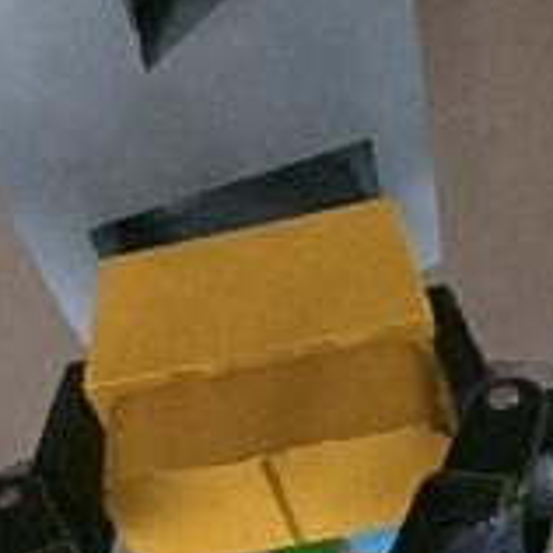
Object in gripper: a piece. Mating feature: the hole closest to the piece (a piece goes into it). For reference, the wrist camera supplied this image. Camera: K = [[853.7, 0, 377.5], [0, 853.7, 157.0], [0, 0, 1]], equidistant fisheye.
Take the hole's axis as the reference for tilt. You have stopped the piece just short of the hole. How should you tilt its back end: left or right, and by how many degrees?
Right, 9°
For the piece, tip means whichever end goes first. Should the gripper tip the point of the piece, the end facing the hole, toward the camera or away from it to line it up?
Toward the camera
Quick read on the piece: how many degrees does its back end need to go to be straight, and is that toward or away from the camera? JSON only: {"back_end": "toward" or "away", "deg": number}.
{"back_end": "away", "deg": 9}
